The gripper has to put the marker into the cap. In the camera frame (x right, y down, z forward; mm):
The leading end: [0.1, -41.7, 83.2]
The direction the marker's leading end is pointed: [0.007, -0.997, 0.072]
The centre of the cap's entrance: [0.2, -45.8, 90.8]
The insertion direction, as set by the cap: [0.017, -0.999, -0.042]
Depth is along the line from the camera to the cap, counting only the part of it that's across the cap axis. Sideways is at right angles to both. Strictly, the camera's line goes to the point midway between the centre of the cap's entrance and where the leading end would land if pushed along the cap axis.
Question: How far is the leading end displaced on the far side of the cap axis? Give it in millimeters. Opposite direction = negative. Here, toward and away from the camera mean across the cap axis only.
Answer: -8
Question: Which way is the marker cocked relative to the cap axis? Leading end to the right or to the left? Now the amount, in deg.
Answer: 1° left
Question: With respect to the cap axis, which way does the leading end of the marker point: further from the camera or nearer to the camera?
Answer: further
